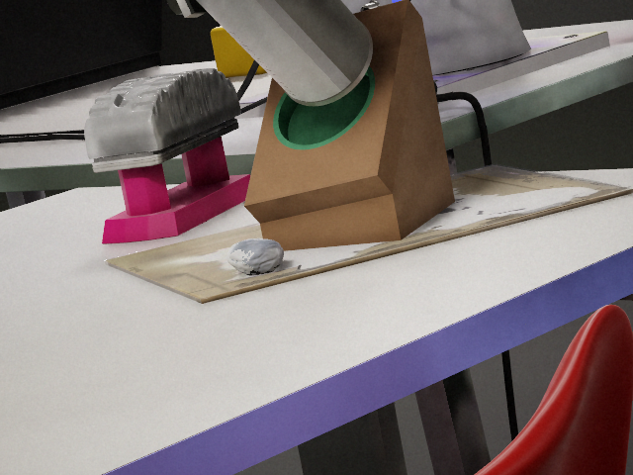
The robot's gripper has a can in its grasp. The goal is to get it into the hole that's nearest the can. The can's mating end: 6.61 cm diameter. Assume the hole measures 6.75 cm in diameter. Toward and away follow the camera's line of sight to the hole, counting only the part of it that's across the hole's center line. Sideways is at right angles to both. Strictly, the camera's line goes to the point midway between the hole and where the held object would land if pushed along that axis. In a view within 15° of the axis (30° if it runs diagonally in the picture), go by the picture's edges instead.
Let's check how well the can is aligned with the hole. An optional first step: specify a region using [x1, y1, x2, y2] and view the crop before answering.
[280, 0, 500, 220]
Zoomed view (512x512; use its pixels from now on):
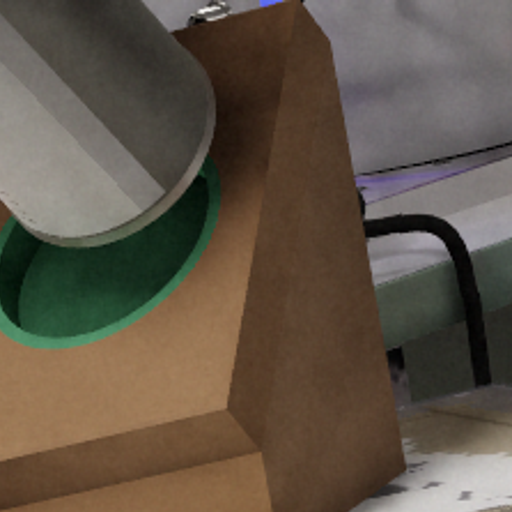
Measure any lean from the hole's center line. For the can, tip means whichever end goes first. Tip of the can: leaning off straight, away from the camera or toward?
Away
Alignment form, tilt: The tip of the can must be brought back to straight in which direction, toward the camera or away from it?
The tip must be brought back 10° toward the camera.
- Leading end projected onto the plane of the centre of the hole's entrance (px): [138, 178]
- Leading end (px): [108, 141]
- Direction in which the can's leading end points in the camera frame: [0.47, 0.43, 0.77]
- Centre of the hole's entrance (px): [101, 239]
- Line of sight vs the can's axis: 42°
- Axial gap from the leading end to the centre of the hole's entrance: 17 mm
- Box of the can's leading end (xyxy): [2, 37, 215, 247]
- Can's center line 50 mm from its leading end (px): [22, 49]
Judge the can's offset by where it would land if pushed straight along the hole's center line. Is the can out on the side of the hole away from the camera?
Yes
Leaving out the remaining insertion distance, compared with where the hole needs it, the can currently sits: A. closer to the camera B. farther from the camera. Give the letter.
B
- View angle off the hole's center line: 51°
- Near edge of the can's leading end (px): [166, 210]
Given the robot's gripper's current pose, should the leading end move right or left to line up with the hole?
Left
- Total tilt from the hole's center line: 10°
